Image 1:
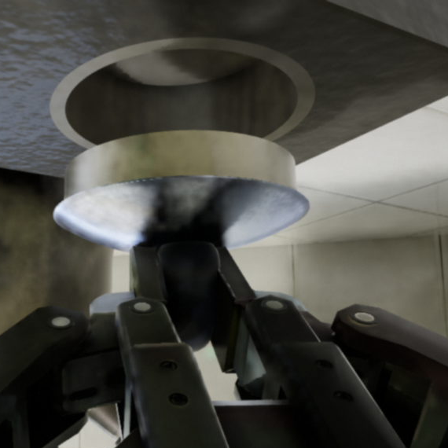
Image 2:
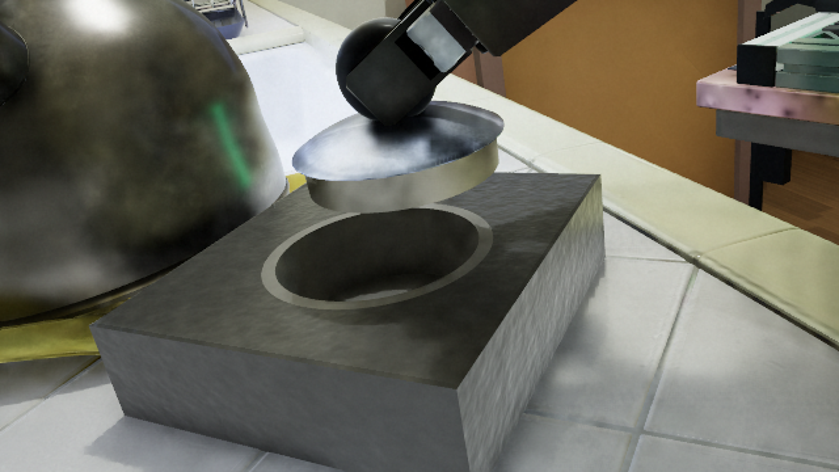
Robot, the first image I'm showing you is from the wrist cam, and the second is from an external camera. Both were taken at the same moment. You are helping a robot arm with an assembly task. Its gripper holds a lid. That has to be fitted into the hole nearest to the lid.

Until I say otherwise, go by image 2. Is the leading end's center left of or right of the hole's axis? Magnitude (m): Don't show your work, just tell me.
right, 0.0146 m
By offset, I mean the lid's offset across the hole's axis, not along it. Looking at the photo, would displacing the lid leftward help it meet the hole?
Yes
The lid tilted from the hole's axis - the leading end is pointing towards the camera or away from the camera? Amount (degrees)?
0 deg
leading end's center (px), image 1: (176, 176)
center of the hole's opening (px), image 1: (178, 114)
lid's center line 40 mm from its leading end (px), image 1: (178, 308)
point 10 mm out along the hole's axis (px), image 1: (178, 142)
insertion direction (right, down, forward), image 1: [0.01, -0.99, 0.13]
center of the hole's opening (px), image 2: (376, 249)
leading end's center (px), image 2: (403, 172)
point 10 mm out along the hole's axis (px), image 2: (372, 224)
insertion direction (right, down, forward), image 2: [0.15, 0.90, 0.41]
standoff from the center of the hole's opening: 0.0271 m
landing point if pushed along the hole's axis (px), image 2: (415, 241)
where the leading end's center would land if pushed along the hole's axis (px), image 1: (176, 92)
